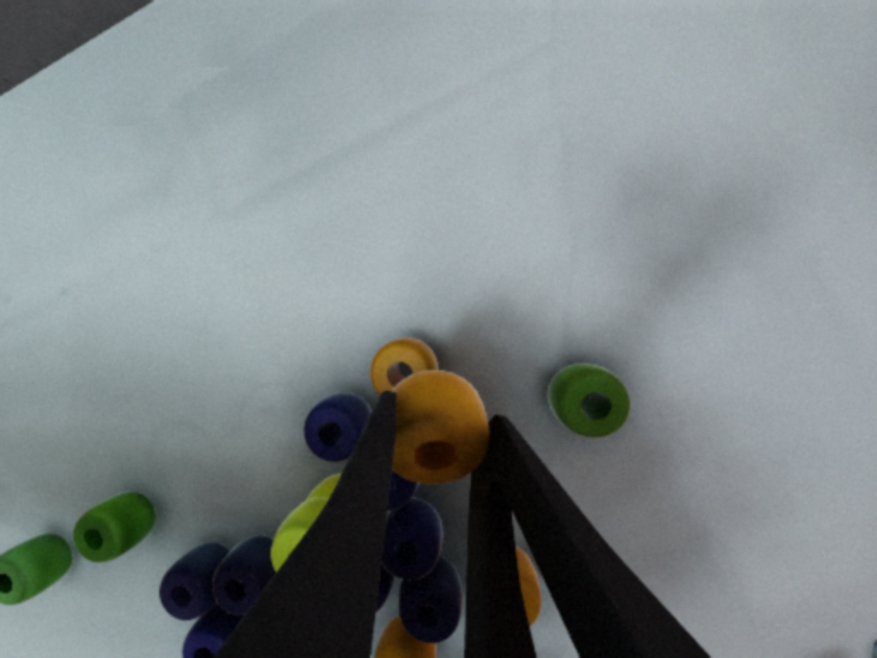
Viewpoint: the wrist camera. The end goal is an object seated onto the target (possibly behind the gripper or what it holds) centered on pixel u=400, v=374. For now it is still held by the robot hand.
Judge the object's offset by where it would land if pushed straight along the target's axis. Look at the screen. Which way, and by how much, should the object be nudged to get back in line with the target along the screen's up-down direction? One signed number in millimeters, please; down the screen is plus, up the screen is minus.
-1.6 mm
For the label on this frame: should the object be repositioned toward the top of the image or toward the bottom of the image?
Top
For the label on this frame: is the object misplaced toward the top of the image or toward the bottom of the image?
Bottom
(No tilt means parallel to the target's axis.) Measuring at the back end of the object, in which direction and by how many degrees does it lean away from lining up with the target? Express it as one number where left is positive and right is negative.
-8°
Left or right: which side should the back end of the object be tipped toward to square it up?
Left
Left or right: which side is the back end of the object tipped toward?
Right
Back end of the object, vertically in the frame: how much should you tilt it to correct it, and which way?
26°, up
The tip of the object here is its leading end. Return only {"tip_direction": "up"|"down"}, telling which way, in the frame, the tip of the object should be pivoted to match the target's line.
{"tip_direction": "down"}
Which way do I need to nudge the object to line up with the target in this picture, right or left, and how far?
Left, 17.3 mm
